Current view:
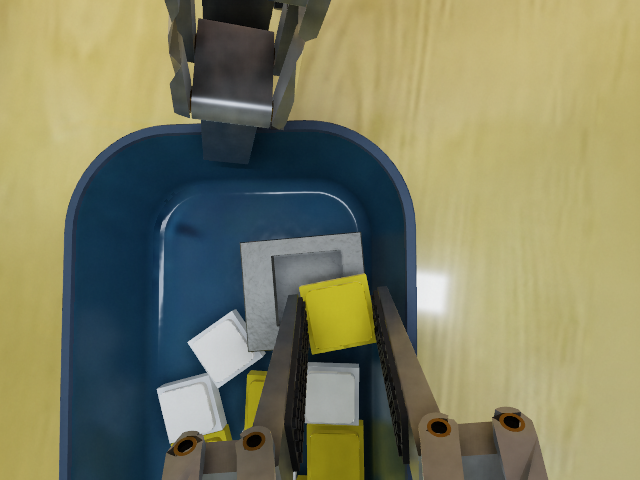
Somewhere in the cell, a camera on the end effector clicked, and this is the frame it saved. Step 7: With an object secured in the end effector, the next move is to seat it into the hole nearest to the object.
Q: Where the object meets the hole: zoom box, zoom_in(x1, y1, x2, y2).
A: zoom_in(210, 210, 430, 430)
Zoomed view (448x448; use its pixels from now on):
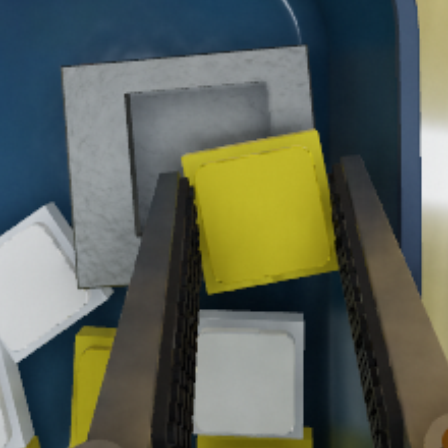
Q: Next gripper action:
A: Roll the object 6 degrees clockwise, as seen from its rear end. Move the object 15.6 mm left and 10.2 mm toward the top of the picture. Then push it straight in.
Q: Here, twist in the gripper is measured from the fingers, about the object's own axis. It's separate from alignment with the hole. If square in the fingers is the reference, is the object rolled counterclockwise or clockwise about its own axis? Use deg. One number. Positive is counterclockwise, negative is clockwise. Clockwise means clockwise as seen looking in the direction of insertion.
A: 6
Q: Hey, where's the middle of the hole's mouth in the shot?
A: (201, 159)
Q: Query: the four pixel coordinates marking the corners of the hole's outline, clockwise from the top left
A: (124, 93), (267, 80), (280, 226), (135, 237)
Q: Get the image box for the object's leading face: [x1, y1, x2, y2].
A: [184, 128, 341, 285]
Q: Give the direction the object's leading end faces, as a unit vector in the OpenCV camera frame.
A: [0.05, 0.04, 1.00]
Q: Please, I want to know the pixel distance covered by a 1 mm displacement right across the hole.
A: 3.9
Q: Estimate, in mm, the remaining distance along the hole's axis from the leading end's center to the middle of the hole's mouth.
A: Hard to tell from nearly end-on: roughly 6 to 28 mm. A side view would help.
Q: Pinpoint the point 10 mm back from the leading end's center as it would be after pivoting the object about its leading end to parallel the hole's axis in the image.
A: (262, 212)
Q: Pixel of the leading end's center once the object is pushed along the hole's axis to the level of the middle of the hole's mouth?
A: (263, 199)
